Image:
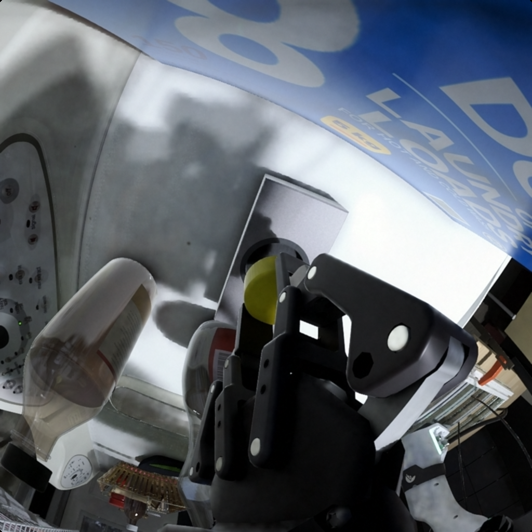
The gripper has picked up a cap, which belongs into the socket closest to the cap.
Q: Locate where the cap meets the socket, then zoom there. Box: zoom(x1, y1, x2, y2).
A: zoom(200, 200, 340, 340)
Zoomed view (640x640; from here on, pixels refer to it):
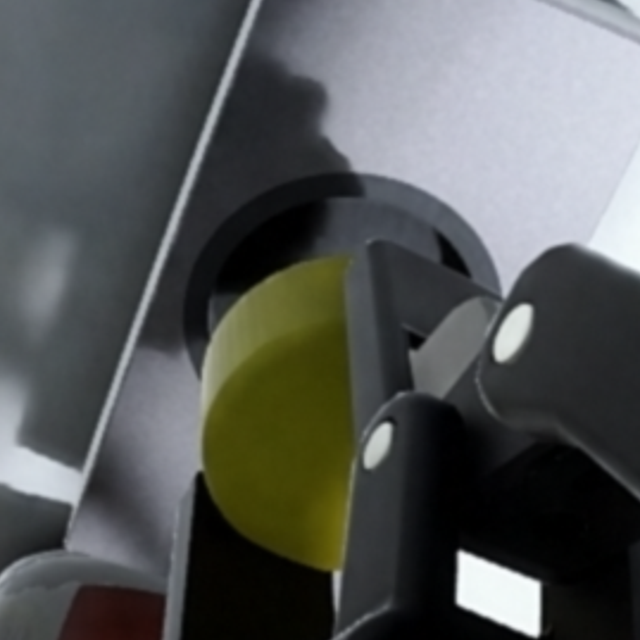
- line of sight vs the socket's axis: 28.3°
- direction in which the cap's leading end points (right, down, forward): [-0.03, -0.49, 0.87]
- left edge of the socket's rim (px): (209, 335)
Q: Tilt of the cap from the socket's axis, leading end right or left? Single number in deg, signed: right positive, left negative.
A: -1.1
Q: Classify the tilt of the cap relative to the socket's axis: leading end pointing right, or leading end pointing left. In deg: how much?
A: left, 1.1°
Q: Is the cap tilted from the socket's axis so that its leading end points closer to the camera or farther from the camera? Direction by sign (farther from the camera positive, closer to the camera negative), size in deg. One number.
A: -2.0
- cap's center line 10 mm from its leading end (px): (353, 426)
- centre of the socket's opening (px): (344, 323)
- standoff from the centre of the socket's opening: 29.6 mm
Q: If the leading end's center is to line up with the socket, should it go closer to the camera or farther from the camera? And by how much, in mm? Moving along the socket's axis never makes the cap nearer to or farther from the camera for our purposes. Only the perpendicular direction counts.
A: farther, 6.5 mm
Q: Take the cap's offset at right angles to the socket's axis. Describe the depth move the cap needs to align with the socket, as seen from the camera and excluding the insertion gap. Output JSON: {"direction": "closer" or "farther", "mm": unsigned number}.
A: {"direction": "farther", "mm": 6.5}
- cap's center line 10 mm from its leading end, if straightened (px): (351, 424)
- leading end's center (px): (348, 384)
